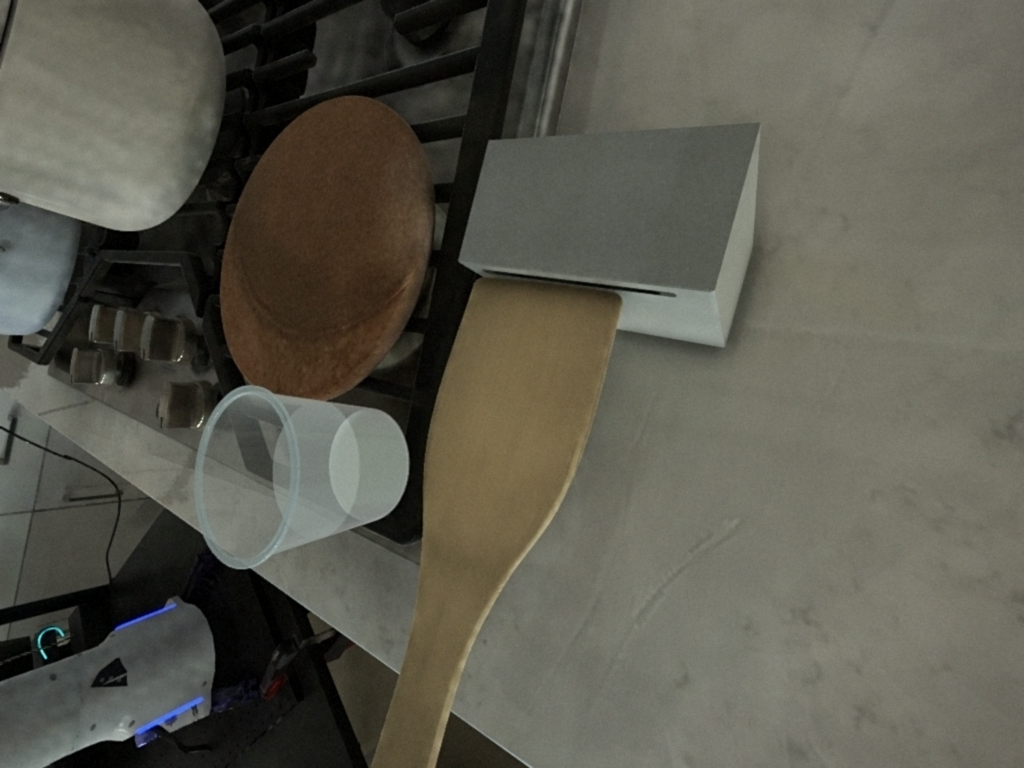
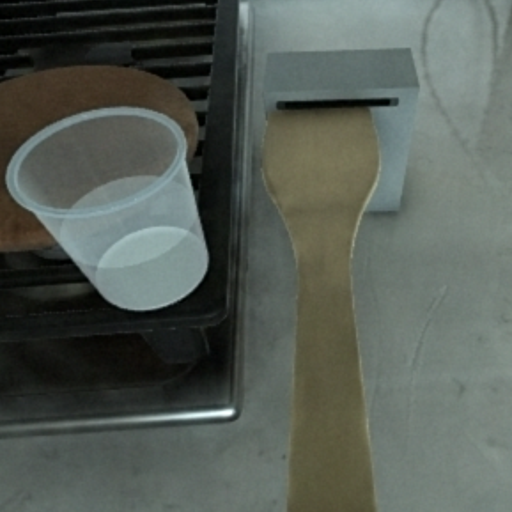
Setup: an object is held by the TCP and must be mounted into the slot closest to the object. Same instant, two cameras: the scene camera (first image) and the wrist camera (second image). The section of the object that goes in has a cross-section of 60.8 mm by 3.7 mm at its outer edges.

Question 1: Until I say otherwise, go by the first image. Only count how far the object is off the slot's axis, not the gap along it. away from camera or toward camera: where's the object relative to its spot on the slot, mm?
away from camera, 7.7 mm
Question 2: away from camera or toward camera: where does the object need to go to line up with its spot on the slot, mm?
toward camera, 7.7 mm
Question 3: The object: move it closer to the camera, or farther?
Closer
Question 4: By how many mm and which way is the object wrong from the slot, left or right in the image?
8.0 mm left
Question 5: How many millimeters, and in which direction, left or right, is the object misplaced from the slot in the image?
8.0 mm, left
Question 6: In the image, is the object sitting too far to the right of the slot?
No
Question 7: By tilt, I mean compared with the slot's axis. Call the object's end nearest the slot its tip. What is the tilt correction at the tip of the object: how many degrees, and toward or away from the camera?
4.3° toward the camera
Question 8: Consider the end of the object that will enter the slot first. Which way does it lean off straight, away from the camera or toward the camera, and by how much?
Away from the camera, 4.3°
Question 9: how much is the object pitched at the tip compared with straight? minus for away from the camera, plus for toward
-4.3°
